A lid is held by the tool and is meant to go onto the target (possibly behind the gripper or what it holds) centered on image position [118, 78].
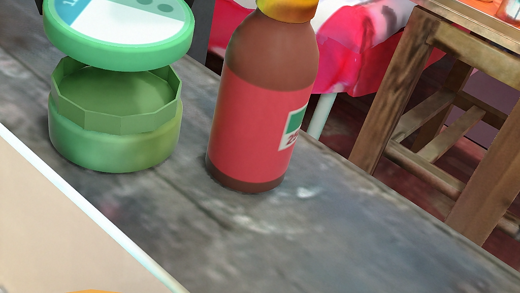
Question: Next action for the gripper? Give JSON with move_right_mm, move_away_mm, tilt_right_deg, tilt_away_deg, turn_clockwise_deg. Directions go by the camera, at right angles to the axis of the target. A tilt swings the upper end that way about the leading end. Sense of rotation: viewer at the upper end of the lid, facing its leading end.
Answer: {"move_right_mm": 0.8, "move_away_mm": -8.2, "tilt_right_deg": -1, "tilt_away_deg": 3, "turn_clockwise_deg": 0}
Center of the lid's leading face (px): (120, 30)
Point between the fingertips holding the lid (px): (117, 15)
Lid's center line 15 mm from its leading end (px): (121, 9)
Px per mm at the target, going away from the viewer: 0.9
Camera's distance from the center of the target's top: 37.1 cm
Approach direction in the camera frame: [-0.20, 0.76, 0.62]
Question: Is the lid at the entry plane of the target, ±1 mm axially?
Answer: No
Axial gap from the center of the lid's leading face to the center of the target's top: 30.0 mm
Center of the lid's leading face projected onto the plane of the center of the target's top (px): (117, 71)
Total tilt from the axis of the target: 3 deg
